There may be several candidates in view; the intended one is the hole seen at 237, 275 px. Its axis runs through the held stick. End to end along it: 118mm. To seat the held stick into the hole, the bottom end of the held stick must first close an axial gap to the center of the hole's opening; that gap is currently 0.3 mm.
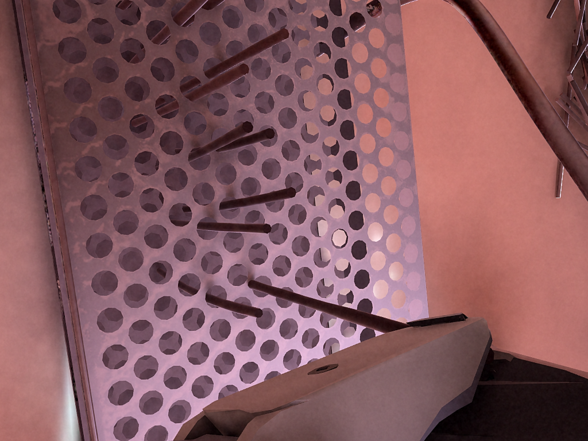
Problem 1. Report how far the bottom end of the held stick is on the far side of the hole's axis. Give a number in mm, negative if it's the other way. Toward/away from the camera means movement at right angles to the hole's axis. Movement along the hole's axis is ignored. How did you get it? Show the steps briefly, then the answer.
Leading end at [252, 284], hole at [237, 275]
Gap along the axis ≈ 0.3 mm
Pushed straight in, it lands at [251, 284]
Its miss has a component of 16.1 px away from the camera
Scale that way ≈ 2.53 px/mm
Offset = 16.1 / 2.53 = 6.4 mm
Final answer: 6.4

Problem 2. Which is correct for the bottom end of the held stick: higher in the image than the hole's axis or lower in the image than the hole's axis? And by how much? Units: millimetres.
lower, 1.8 mm

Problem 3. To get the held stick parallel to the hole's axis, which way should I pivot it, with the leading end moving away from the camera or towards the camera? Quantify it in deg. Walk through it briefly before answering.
Leading end at [252, 284]
50 mm back along its center line: [309, 302]
If it were straight, that would be at [328, 306]
The difference has a component of 18.6 px towards the camera
At about 3.01 px/mm, that's 18.6 / 3.01 = 6.2 mm
Its rear end leans asin(6.2 / 50) = 7° that way, so its leading end points away from the camera
Final answer: towards, 7 deg

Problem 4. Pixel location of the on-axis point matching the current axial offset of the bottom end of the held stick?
[238, 275]
